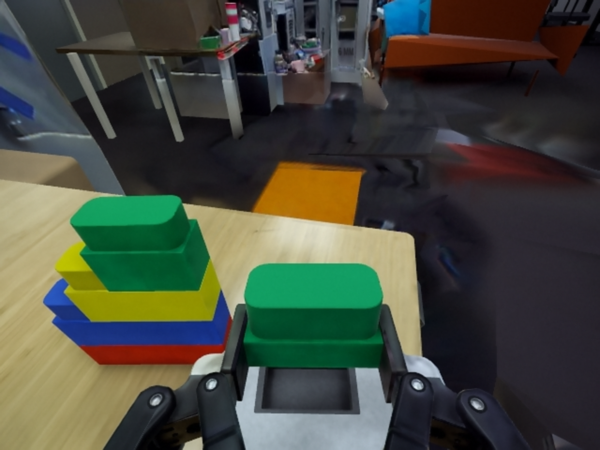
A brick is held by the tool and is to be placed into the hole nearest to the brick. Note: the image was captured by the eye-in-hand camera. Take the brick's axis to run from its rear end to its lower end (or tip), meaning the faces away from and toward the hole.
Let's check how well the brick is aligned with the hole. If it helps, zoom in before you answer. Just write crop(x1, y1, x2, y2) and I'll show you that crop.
crop(200, 200, 440, 440)
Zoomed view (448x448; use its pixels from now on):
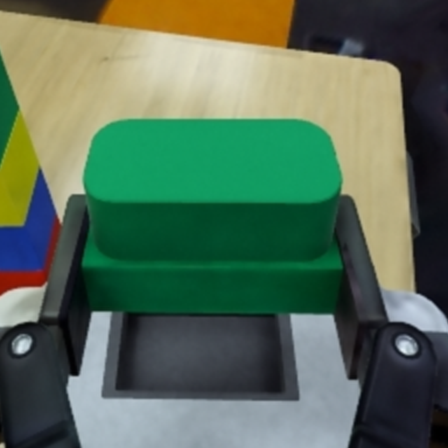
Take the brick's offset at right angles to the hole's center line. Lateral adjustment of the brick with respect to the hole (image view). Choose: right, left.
Left
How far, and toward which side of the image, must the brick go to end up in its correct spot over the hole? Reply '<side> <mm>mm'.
left 4.6mm
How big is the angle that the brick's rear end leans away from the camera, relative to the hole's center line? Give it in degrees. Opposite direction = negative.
9
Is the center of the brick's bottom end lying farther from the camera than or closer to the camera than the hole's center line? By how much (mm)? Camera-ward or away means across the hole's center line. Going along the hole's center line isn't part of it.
11.7 mm closer
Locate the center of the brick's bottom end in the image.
(211, 260)
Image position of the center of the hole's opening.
(200, 344)
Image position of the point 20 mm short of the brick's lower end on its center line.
(211, 211)
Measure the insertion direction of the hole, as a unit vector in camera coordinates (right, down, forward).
[0.03, 0.75, 0.66]
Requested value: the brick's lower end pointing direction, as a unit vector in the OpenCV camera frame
[0.03, 0.84, 0.54]
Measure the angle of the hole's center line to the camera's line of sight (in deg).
20
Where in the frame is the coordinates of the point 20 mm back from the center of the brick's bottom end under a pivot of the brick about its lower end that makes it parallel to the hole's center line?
(211, 221)
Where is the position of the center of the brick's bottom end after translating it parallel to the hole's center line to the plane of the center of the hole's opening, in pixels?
(212, 376)
